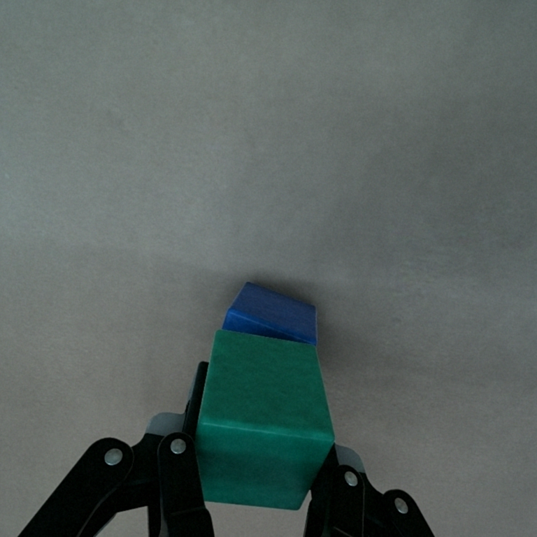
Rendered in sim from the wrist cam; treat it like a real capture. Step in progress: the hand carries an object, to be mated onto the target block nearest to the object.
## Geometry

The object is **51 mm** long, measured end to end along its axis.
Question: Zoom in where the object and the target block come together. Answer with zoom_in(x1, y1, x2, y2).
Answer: zoom_in(60, 247, 350, 537)
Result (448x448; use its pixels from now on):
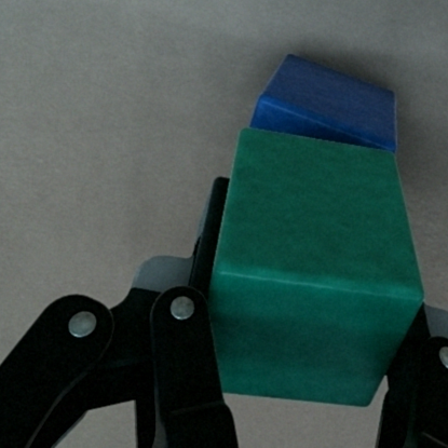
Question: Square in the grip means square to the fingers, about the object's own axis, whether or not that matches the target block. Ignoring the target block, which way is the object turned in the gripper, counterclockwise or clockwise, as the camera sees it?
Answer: It's turned counterclockwise in the gripper.
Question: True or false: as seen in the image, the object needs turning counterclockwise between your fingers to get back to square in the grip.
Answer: False
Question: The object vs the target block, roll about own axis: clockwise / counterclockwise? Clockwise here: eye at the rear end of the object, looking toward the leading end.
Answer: counterclockwise
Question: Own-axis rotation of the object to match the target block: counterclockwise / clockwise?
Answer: clockwise
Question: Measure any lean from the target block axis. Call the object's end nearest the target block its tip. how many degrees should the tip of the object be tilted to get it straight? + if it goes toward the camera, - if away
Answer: -11°
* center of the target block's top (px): [306, 180]
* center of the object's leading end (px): [303, 193]
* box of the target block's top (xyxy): [221, 95, 398, 259]
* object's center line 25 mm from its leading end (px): [302, 258]
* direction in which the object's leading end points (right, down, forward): [-0.02, -0.47, 0.88]
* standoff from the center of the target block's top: 9.1 mm
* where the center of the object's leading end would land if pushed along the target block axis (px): [307, 179]
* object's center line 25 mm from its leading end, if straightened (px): [289, 242]
